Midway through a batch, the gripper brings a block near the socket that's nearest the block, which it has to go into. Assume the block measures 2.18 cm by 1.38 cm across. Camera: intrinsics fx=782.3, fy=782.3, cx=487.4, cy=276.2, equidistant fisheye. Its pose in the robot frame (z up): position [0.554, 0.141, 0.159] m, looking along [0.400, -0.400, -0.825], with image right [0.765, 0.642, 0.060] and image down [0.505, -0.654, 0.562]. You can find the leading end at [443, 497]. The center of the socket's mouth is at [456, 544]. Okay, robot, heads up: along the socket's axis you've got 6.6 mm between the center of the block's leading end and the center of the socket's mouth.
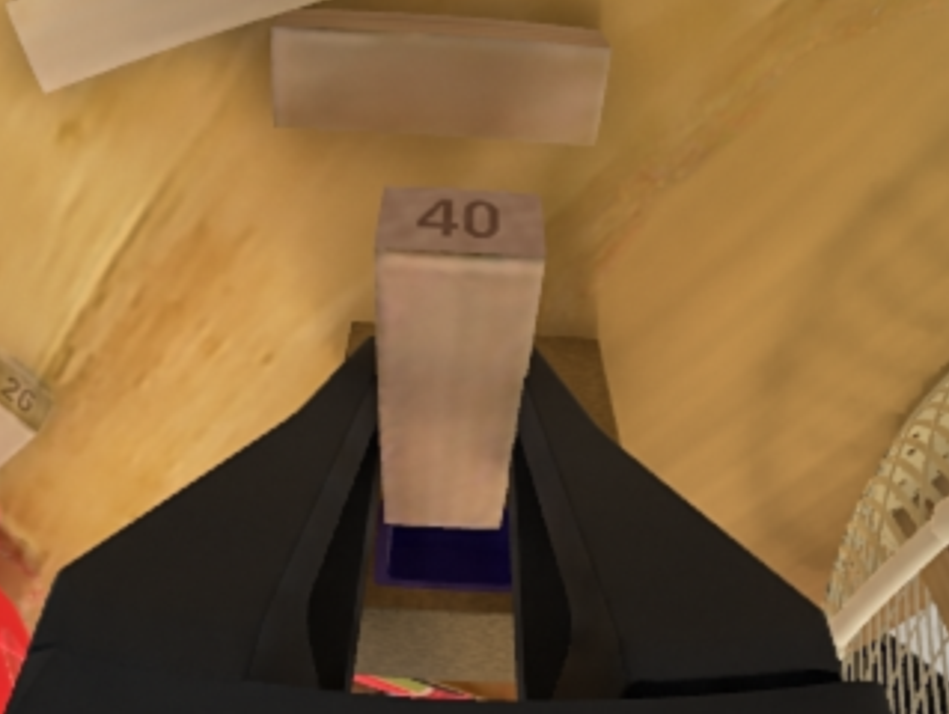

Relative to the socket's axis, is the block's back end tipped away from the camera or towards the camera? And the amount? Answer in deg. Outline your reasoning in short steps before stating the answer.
If it were straight, the block would be seen about 40° from end-on
It's seen about 32° from end-on
Its back end leans 40 - 32 = 8° towards the camera, so its leading end points away from the camera
Answer: 8° towards
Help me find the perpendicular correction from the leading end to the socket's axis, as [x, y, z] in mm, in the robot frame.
[2.3, 1.6, 6.4]
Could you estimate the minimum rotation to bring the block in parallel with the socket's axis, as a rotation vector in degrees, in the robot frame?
[-6, -4, -2]
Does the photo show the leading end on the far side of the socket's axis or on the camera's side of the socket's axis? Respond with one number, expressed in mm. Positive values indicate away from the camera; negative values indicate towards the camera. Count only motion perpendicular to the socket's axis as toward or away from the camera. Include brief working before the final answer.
Leading end at [443, 497], socket at [456, 544]
Gap along the axis ≈ 6.6 mm
Pushed straight in, it lands at [440, 518]
Its miss has a component of 24.4 px away from the camera
Scale that way ≈ 4.04 px/mm
Offset = 24.4 / 4.04 = 6.0 mm
Answer: 6.0
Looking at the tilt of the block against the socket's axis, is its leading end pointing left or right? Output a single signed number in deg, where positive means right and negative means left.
1
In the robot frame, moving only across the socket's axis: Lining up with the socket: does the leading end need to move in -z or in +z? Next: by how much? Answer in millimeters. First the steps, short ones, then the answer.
Move right ≈ 3.6 mm, along [0.83, 0.55, 0.12]
Move away from the camera ≈ -6.0 mm, along [0.10, 0.07, -0.99]
z: 3.6 × 0.12 + -6.0 × -0.99 = 6.4 mm
Answer: 6.4 mm +z
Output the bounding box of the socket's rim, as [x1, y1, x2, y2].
[385, 505, 525, 585]
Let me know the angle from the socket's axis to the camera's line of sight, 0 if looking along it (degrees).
37
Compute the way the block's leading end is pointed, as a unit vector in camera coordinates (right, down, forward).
[-0.08, 0.75, 0.66]
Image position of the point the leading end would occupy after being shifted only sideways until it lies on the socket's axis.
[459, 524]
